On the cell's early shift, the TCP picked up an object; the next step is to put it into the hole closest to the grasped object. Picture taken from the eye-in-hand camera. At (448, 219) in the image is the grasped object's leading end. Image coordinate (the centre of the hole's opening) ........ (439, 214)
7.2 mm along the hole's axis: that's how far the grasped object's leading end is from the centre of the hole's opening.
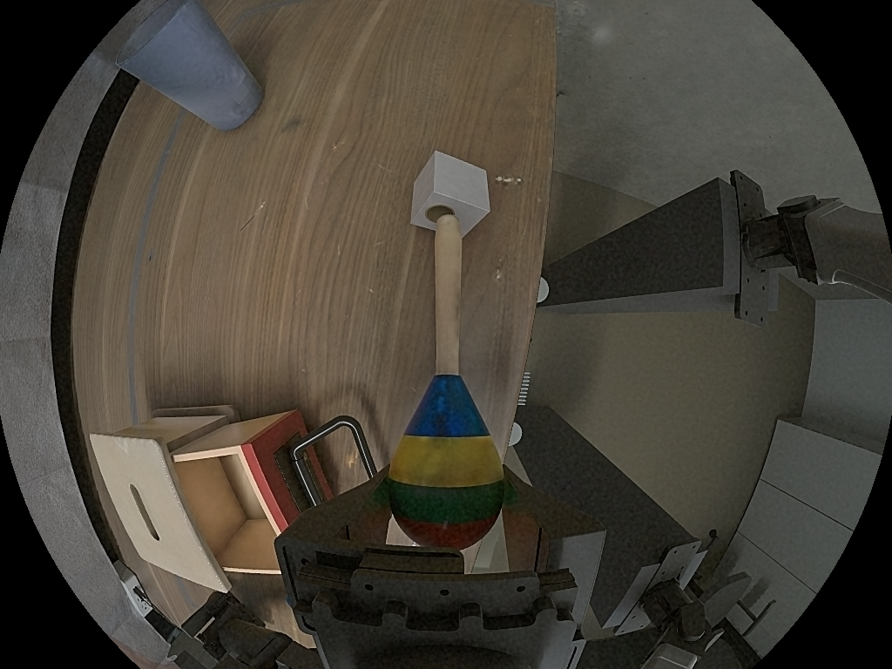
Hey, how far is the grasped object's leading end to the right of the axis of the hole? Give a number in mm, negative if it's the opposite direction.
5.7
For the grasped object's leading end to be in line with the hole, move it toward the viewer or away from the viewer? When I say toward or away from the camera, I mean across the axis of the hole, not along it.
away
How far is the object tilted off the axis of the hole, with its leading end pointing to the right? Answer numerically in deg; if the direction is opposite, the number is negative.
0
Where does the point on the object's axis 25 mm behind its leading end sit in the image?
(448, 252)
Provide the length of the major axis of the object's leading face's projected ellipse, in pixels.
22
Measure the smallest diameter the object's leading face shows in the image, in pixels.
13
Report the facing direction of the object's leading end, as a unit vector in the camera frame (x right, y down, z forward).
[0.01, -0.96, 0.28]
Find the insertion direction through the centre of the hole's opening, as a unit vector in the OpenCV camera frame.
[0.00, -0.96, 0.29]
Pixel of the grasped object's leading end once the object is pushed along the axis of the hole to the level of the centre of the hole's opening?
(448, 210)
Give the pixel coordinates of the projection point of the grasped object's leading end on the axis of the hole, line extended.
(439, 222)
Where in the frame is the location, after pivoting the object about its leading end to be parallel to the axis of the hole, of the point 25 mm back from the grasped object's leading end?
(448, 251)
